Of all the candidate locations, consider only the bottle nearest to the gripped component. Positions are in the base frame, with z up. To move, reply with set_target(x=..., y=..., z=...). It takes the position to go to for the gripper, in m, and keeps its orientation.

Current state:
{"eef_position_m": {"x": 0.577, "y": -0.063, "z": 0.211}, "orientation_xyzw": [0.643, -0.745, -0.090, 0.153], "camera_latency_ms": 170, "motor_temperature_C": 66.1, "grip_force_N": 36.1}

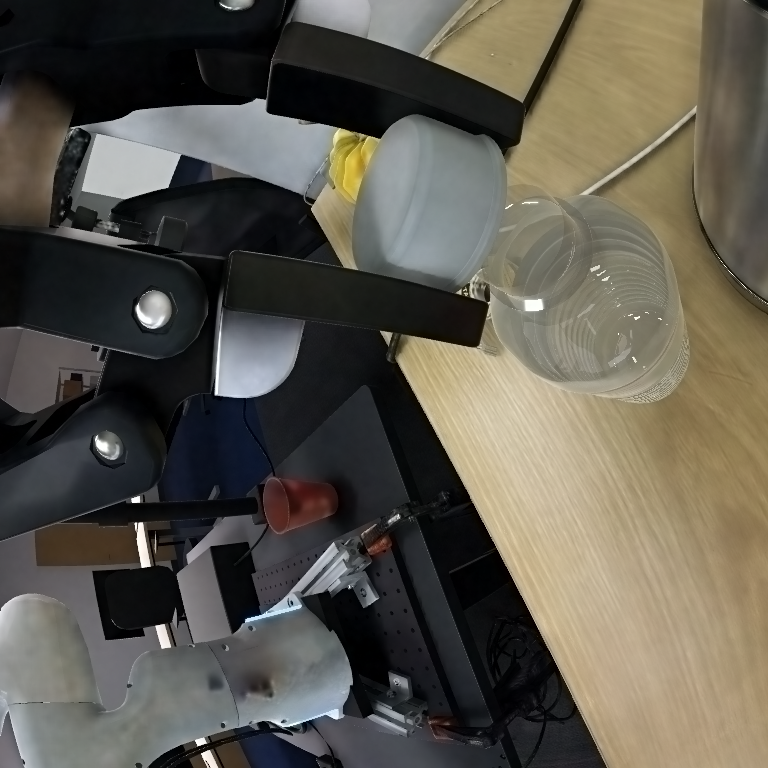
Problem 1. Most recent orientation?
[0.643, -0.745, -0.090, 0.153]
